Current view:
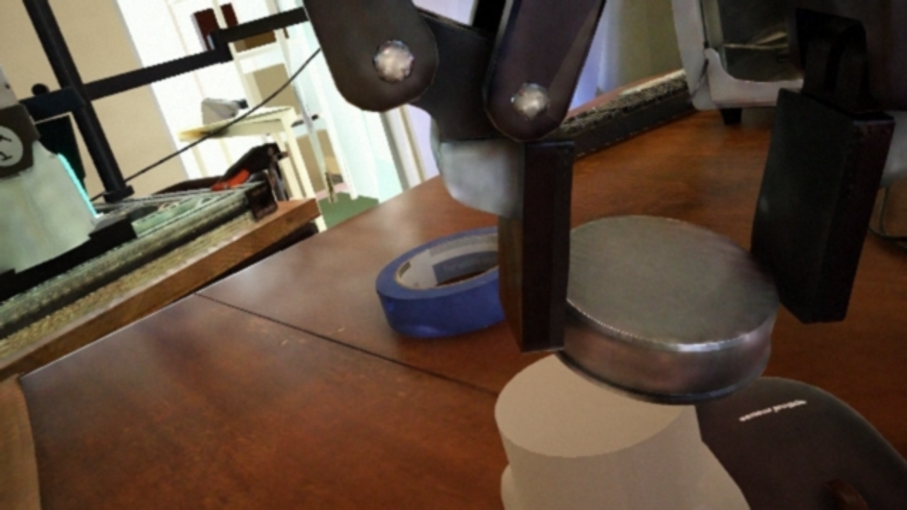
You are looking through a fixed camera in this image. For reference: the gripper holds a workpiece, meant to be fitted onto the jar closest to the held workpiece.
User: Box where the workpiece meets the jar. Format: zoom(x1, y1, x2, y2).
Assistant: zoom(417, 20, 907, 510)
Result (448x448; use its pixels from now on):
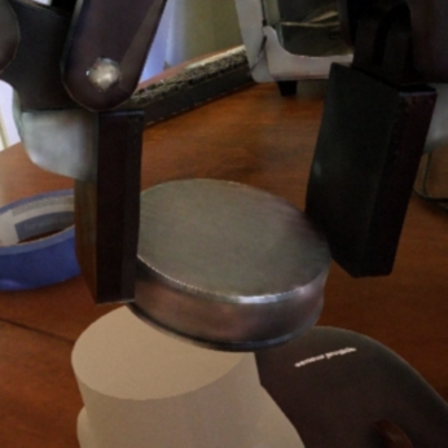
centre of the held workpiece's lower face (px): [213, 277]
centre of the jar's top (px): [157, 341]
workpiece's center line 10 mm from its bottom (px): [220, 239]
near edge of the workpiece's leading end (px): [227, 353]
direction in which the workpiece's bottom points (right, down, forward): [-0.01, 0.83, 0.55]
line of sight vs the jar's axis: 57.6°
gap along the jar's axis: 8.9 mm
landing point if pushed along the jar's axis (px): [220, 313]
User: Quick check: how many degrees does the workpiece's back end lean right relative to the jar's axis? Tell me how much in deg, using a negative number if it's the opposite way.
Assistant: 16.6
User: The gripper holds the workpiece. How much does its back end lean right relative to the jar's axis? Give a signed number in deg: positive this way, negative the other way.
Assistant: 16.6
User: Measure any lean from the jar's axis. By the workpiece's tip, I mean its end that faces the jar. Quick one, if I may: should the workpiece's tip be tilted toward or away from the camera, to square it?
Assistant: Toward
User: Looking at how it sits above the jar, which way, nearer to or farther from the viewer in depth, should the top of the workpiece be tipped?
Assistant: Away from the viewer
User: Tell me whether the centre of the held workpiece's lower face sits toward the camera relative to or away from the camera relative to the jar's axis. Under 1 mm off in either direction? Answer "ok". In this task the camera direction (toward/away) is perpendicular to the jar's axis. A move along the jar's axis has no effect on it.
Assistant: away
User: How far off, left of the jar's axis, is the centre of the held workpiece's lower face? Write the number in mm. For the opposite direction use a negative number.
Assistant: -14.2
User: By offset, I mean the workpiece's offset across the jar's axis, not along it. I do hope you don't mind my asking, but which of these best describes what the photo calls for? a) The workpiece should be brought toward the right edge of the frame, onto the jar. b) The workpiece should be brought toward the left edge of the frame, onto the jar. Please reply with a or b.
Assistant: b
